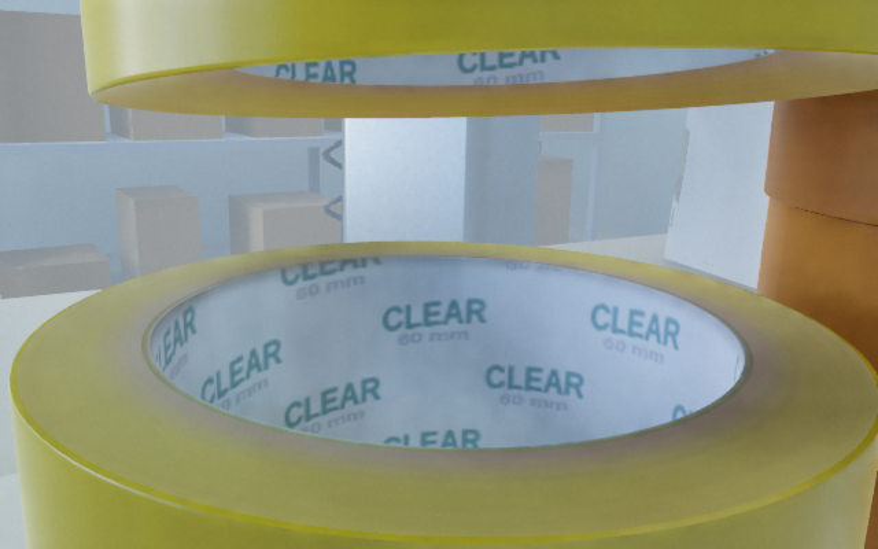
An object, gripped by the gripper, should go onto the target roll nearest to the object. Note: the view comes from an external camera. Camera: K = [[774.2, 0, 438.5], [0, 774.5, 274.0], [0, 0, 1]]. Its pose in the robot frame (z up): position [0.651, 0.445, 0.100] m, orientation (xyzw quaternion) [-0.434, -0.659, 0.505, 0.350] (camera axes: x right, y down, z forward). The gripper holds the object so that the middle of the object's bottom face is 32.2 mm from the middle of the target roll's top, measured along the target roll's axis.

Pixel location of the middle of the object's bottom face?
(500, 99)
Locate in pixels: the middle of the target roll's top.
(446, 318)
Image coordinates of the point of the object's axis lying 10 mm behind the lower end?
(499, 34)
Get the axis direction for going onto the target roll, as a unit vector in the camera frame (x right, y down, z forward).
[-0.02, 0.97, 0.25]
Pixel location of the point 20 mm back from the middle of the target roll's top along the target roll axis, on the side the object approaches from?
(450, 187)
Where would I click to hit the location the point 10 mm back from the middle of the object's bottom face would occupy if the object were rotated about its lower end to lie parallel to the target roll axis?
(502, 33)
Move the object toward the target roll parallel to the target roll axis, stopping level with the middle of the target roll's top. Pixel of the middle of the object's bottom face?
(491, 295)
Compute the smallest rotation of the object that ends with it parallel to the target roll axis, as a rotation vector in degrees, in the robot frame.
[-5, 4, 0]
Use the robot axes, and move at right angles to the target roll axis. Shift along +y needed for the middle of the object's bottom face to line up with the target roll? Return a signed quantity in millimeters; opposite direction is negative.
-2
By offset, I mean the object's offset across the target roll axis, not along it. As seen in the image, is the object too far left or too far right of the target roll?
Too far right
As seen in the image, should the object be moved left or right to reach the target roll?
Left
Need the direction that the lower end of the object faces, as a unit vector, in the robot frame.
[0.07, 0.08, -0.99]
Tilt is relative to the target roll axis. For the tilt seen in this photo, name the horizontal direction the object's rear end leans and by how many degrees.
Left, 3°
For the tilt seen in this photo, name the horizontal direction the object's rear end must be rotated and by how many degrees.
Right, 3°
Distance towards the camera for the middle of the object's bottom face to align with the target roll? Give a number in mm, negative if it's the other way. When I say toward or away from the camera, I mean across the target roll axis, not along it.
+14
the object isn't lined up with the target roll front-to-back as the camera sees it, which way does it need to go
forward, toward the camera
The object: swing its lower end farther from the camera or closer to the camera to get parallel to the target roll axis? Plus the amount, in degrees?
5 degrees farther
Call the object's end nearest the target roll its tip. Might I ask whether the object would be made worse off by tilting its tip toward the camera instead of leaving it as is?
Yes
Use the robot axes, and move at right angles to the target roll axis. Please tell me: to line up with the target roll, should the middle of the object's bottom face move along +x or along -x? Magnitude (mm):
15 mm +x
